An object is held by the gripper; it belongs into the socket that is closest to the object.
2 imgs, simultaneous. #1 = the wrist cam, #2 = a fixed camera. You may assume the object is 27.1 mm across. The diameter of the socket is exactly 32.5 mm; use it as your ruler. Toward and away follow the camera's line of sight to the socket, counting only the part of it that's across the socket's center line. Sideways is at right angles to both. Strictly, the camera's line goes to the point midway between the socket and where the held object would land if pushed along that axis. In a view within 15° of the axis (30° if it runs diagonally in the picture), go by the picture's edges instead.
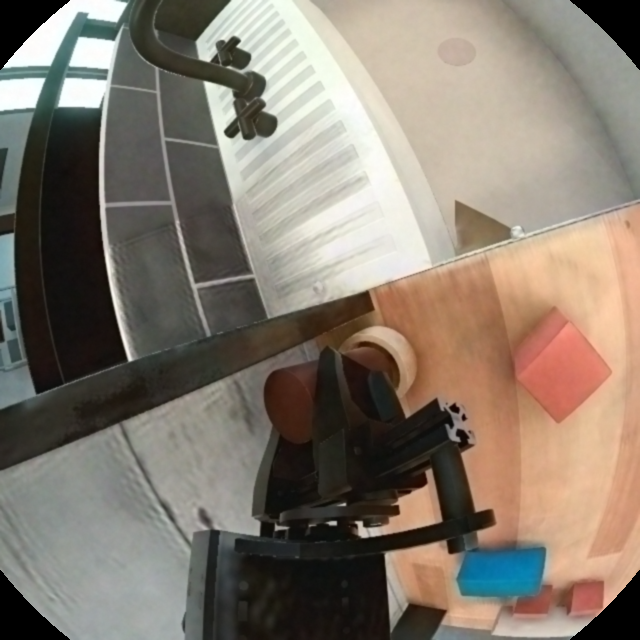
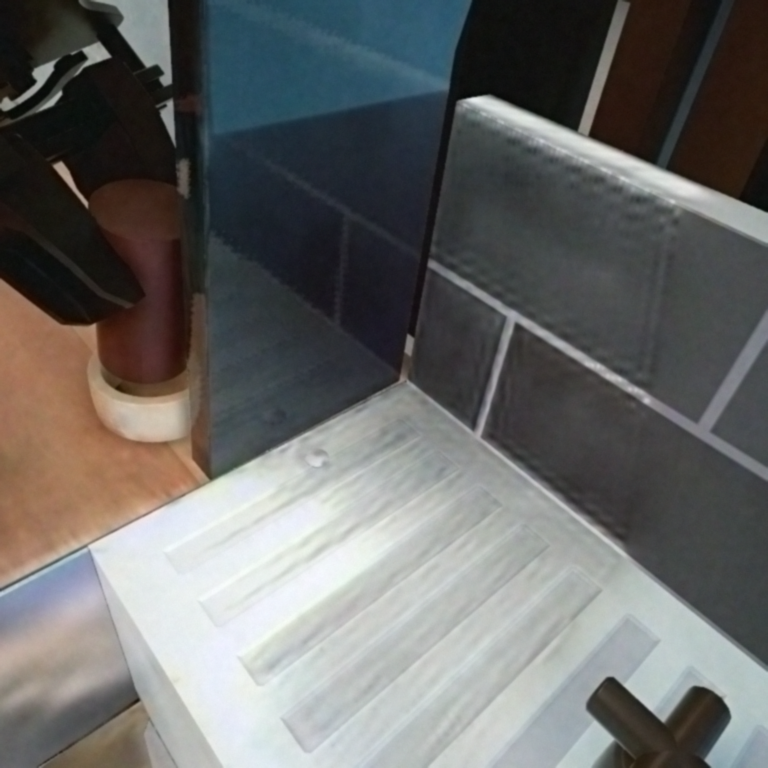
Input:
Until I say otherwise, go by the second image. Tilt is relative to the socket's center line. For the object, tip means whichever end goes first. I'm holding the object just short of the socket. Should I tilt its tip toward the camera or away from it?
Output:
Toward the camera.
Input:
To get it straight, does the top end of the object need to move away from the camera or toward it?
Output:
Away
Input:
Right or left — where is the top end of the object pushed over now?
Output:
It is pushed over to the right.
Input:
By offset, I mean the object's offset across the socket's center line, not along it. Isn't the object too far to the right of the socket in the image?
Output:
No
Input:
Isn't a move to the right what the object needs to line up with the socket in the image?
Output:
Yes
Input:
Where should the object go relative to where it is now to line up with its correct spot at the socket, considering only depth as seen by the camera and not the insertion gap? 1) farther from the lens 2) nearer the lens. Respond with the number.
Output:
1
